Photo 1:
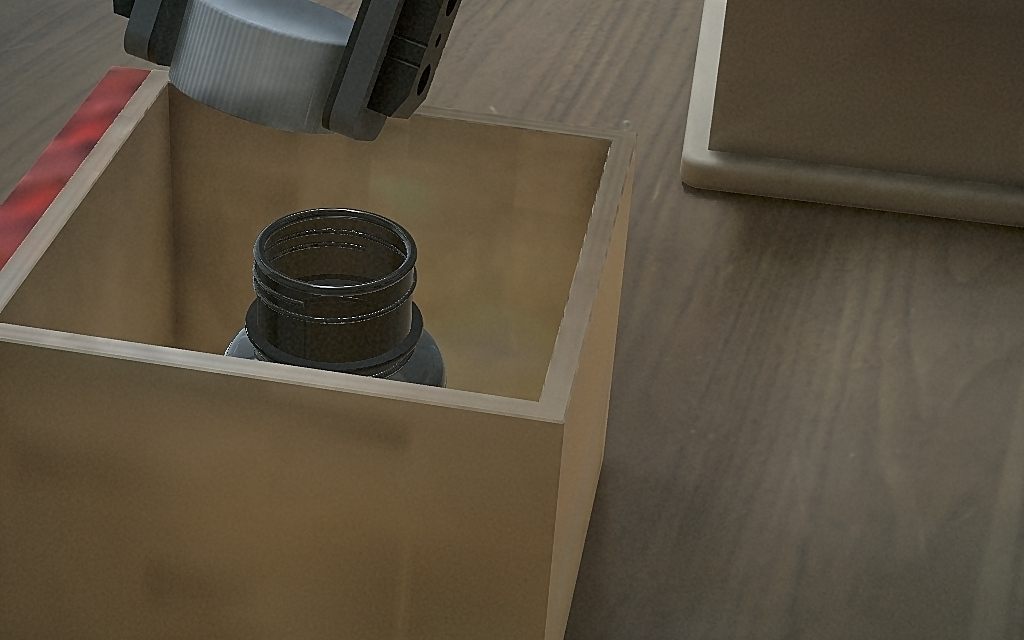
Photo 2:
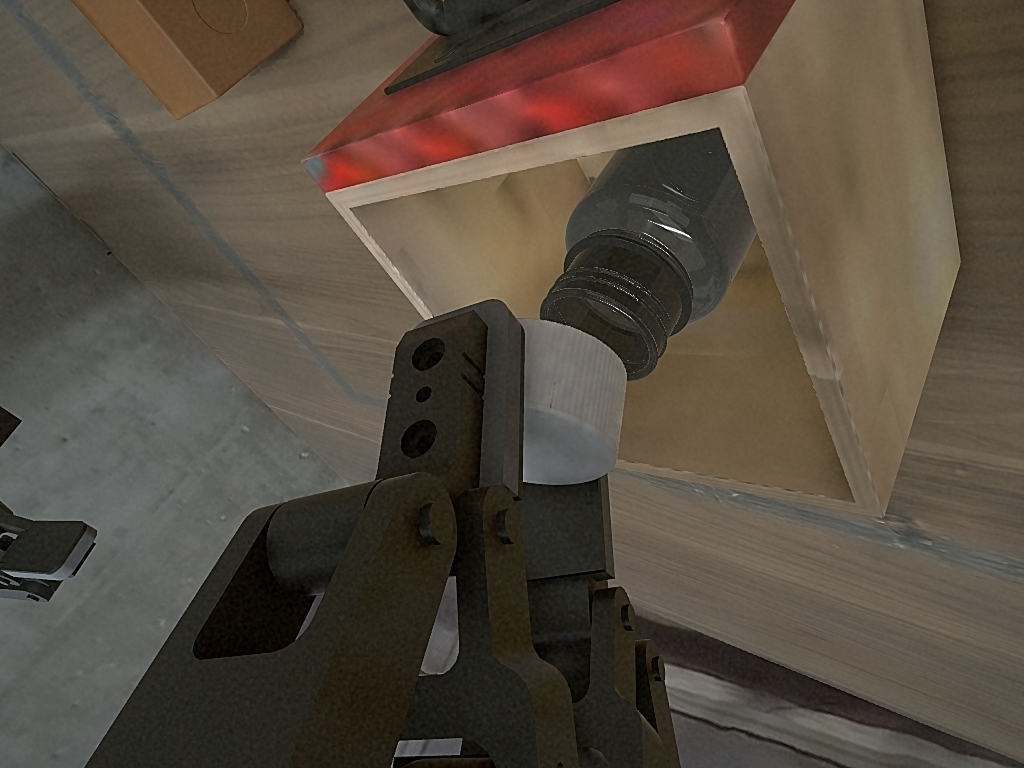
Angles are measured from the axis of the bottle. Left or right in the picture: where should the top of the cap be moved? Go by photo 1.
Left
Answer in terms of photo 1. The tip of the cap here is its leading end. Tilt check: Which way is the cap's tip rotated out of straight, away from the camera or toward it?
The tip is rotated 12° toward the camera.
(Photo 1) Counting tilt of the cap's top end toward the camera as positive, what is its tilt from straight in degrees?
-12°
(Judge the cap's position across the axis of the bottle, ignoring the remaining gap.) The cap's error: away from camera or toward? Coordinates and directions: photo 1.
Away from the camera.
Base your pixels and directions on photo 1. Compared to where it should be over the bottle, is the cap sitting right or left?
left
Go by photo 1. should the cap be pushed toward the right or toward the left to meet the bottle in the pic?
toward the right
